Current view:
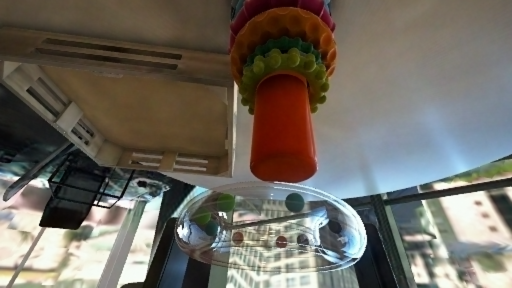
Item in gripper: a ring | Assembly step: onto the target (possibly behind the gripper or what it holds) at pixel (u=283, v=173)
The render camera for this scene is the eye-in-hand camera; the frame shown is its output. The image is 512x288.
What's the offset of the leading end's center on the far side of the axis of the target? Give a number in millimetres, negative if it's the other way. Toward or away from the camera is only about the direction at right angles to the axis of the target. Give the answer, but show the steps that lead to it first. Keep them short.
Leading end at [268, 213], target at [283, 173]
Gap along the axis ≈ 24.6 mm
Pushed straight on, it lands at [268, 169]
Its miss has a component of 3.4 px nearer to the camera
Scale that way ≈ 0.76 px/mm
Offset = 3.4 / 0.76 = 4.5 mm
So: -4.5

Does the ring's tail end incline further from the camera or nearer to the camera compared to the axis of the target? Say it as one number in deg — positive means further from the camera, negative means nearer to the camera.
-5

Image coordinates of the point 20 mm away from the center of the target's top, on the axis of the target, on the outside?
[284, 207]

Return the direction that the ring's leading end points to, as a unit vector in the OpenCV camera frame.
[0.06, -0.78, 0.62]

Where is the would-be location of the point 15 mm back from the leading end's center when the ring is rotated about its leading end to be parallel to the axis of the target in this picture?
[267, 246]
